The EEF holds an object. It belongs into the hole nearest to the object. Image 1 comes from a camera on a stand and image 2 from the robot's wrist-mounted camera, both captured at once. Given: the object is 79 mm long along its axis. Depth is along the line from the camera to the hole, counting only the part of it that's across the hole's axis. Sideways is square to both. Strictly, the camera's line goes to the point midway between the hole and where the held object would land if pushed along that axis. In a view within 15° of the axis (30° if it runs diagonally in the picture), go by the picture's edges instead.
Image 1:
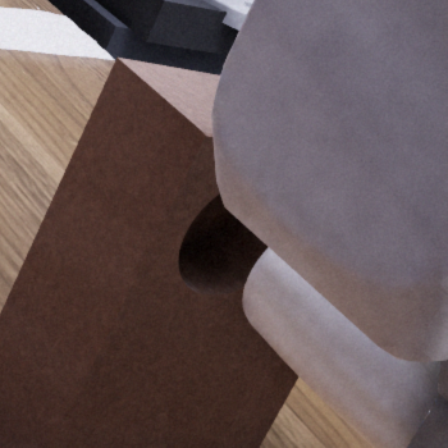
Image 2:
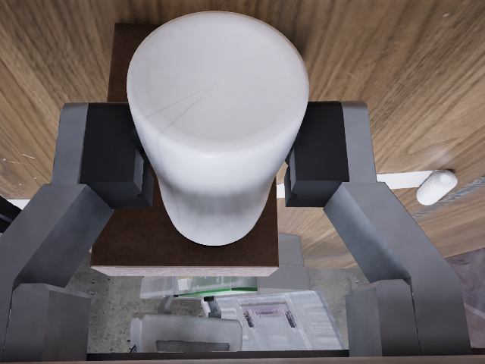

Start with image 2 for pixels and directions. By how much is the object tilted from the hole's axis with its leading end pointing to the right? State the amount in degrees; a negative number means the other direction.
0
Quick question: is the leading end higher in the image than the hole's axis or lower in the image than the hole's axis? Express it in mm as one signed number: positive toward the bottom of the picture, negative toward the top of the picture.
3
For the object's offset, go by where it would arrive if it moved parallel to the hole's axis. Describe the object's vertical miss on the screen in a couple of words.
Too far down
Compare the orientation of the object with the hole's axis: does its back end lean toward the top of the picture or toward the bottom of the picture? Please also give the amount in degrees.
1° up
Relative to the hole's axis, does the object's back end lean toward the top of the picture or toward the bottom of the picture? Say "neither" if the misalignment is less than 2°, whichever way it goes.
neither
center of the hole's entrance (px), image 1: (241, 236)
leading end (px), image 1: (302, 272)
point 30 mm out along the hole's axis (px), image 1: (334, 323)
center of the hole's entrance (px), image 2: (214, 207)
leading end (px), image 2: (214, 204)
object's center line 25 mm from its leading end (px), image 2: (215, 181)
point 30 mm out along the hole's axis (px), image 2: (214, 184)
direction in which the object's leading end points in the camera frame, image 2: [-0.07, 0.32, 0.95]
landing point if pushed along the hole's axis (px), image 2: (214, 216)
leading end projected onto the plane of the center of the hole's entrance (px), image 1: (248, 223)
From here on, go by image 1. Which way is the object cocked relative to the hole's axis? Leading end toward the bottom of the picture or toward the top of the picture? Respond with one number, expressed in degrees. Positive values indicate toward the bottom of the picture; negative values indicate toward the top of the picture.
-1
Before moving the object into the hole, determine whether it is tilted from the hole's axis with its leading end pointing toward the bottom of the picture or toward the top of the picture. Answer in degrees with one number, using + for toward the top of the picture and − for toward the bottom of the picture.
1
